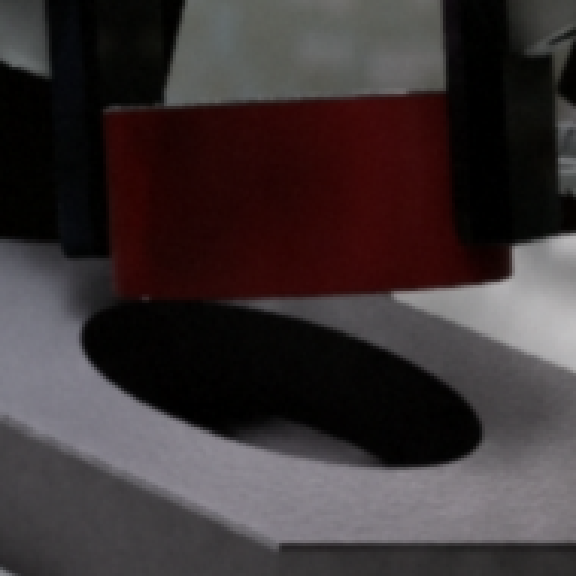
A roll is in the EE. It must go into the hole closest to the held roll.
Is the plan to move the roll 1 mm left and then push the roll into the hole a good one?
No. Tilt the roll's rear end 17 degrees right and 14 degrees to the near side, pivoting on its lower end. Then make that move, and guide it straight in.
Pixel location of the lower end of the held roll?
[312, 286]
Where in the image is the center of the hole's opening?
[281, 379]
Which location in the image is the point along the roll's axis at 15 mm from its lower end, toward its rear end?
[305, 172]
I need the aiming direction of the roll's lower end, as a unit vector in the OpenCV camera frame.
[0.06, 1.00, -0.01]
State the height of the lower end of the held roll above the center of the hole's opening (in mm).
13
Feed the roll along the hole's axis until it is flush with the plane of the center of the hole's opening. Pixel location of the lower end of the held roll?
[288, 380]
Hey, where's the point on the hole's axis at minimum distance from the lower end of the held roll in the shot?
[304, 285]
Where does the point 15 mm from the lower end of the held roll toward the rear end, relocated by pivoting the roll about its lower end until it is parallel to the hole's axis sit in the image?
[339, 179]
